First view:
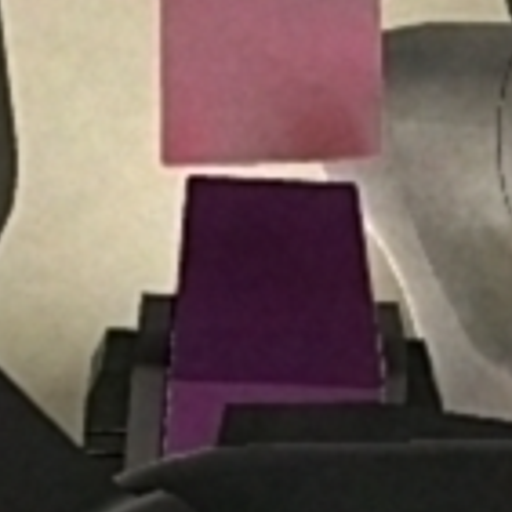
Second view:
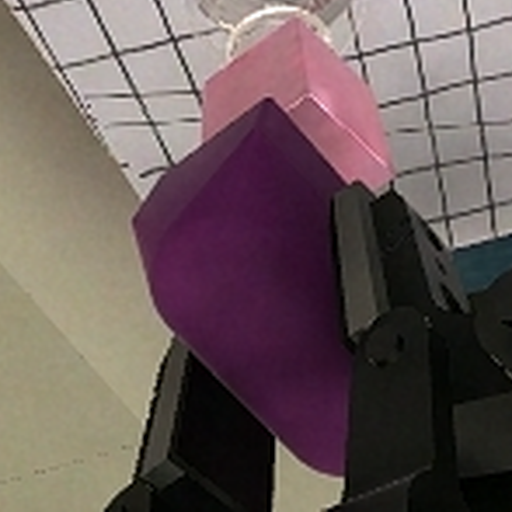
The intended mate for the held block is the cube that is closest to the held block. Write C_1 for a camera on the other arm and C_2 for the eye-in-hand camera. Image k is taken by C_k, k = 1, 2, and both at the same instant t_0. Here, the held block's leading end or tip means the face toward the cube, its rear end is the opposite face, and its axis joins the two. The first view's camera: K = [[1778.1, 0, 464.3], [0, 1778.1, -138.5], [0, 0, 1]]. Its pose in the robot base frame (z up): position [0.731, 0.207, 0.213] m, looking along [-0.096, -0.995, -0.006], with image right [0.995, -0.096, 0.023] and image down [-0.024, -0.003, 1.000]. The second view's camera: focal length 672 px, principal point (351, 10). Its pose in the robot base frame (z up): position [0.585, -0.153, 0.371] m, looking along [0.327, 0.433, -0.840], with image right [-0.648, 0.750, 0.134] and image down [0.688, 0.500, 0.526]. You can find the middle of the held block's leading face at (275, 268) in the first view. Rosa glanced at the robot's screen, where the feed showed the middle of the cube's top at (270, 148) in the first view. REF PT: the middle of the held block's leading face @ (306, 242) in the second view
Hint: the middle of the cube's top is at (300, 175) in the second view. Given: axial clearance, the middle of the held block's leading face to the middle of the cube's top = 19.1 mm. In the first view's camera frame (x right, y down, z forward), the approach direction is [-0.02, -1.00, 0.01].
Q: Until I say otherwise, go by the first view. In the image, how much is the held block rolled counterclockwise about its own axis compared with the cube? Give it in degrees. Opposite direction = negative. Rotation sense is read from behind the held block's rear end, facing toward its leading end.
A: -1

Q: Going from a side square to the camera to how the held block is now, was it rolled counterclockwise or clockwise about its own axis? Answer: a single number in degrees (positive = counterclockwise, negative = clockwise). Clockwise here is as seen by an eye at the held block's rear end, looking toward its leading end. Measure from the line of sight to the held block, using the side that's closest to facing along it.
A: -4

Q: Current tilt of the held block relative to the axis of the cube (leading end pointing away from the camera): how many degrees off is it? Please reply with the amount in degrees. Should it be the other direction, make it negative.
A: -18

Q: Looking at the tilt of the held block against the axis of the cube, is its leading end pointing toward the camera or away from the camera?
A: Toward

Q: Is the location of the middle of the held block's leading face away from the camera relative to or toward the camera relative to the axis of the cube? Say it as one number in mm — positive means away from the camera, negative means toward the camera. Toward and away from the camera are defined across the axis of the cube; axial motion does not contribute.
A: -0.2

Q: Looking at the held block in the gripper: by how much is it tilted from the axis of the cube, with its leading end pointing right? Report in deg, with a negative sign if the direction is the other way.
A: 6

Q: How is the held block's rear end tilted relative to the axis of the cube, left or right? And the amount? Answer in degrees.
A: 6° left
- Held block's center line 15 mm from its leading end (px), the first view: (267, 349)
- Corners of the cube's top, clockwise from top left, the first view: (169, 136), (369, 128), (384, 162), (157, 171)
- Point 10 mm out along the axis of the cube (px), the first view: (272, 211)
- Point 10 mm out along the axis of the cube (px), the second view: (304, 208)
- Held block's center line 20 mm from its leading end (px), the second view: (301, 304)
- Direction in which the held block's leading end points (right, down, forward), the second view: [-0.02, -0.24, 0.97]
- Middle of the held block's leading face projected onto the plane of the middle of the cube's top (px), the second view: (300, 176)
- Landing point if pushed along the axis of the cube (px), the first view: (272, 148)
